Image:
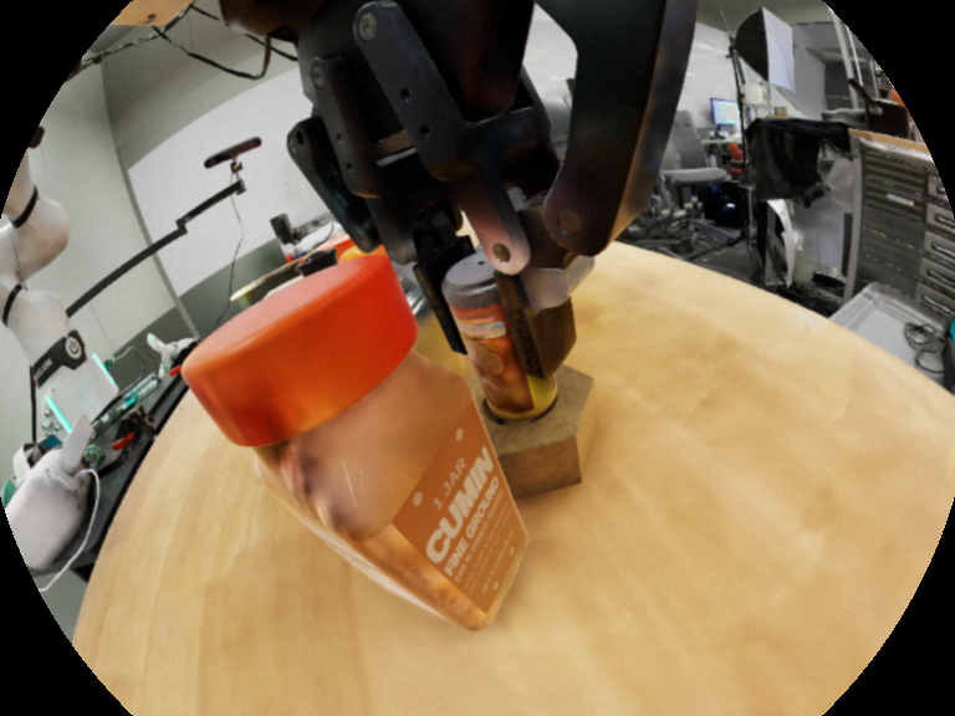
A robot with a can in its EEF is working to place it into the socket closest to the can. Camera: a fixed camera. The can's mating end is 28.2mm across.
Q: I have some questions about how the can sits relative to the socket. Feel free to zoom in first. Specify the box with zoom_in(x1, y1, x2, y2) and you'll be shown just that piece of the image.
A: zoom_in(440, 230, 740, 530)
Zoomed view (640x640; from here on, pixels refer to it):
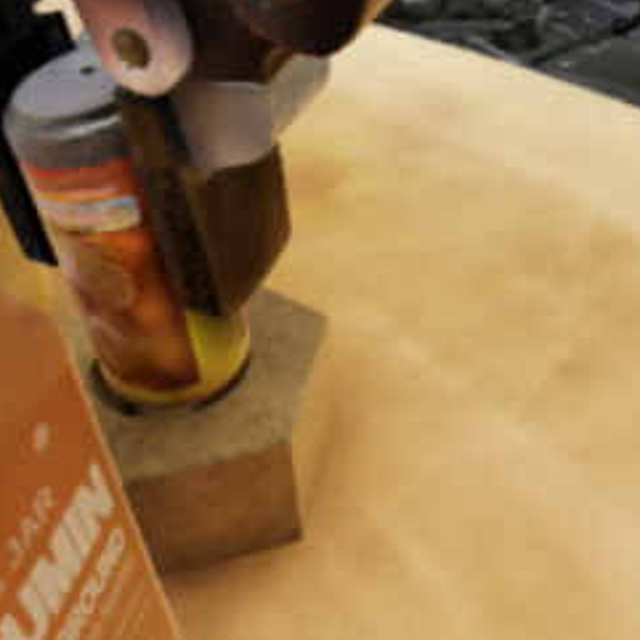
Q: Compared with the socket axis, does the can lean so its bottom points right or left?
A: Right
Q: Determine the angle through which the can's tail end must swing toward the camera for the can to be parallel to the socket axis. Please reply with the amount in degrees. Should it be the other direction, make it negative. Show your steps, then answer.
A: If it were straight, the can would be seen about 51° from end-on
It's seen about 46° from end-on
Its tail end leans 51 - 46 = 5° toward the camera, so its bottom points away from the camera
So: -5
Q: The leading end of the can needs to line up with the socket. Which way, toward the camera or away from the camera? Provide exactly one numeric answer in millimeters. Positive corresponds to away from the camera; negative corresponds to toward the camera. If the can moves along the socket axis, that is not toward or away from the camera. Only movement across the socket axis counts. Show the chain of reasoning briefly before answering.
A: Bottom at (177, 353), socket at (169, 359)
Gap along the axis ≈ 1.2 mm
Pushed straight in, it lands at (178, 358)
Its miss has a component of 1.3 px toward the camera
Scale that way ≈ 3.46 px/mm
Offset = 1.3 / 3.46 = 0.4 mm
So: 0.4
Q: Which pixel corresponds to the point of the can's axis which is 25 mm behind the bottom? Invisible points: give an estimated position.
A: (140, 247)
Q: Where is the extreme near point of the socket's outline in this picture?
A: (184, 416)
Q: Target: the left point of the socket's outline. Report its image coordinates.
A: (88, 381)
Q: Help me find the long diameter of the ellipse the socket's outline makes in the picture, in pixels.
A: 164 px
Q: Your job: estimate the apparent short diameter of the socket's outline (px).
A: 106 px
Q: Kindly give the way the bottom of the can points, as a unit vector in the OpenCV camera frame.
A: [0.32, 0.75, 0.58]
